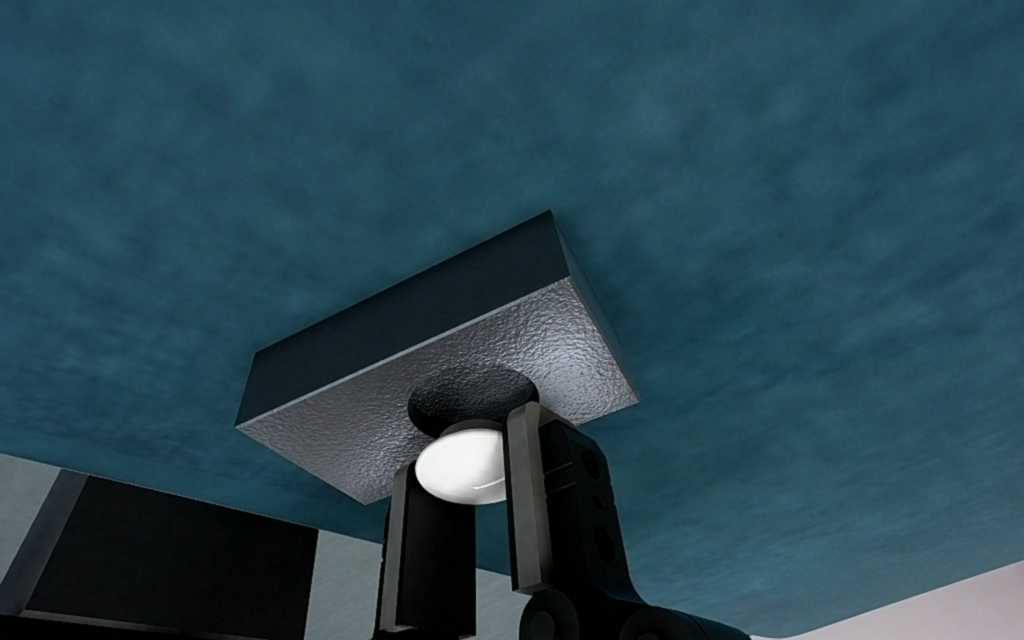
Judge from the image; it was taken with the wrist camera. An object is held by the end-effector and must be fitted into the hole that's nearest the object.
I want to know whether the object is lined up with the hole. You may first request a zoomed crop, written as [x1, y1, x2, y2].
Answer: [360, 310, 580, 530]
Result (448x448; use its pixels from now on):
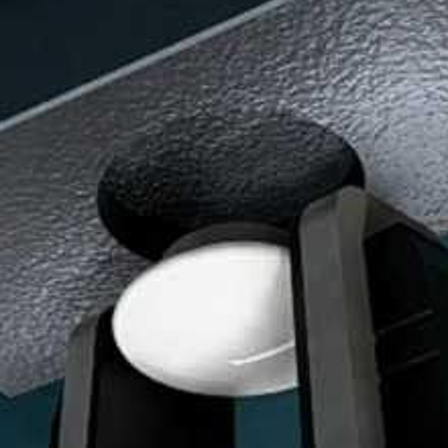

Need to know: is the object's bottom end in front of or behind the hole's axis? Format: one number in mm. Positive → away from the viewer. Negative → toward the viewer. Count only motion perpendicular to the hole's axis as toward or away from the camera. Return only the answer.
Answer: +2.6

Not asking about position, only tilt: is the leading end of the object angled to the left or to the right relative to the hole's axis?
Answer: Right

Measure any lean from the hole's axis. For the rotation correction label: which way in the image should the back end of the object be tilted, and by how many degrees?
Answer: Right, 3°

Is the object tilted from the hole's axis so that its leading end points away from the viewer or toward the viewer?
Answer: Away
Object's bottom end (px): [239, 273]
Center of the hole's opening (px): [232, 197]
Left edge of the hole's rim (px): [97, 210]
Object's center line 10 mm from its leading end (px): [240, 347]
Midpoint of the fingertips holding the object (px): [258, 331]
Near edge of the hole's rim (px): [225, 110]
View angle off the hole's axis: 54 degrees
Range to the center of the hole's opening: 13.7 cm
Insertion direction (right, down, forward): [-0.12, -0.70, 0.71]
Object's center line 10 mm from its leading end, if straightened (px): [246, 349]
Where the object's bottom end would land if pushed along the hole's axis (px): [234, 210]
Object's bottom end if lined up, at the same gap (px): [238, 260]
